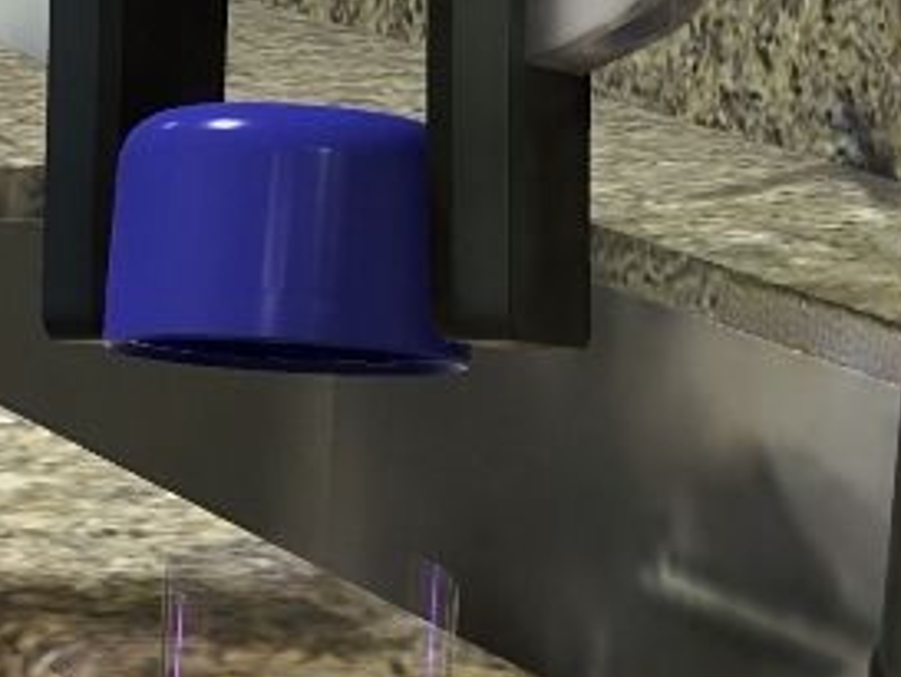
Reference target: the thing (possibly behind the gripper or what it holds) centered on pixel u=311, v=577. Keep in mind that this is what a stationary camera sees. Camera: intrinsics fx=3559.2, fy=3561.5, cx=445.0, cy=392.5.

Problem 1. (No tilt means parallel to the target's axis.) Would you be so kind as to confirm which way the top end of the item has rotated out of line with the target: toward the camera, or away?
Away
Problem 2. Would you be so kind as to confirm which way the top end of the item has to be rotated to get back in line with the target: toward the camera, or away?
Toward
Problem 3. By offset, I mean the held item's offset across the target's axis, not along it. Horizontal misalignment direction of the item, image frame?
left
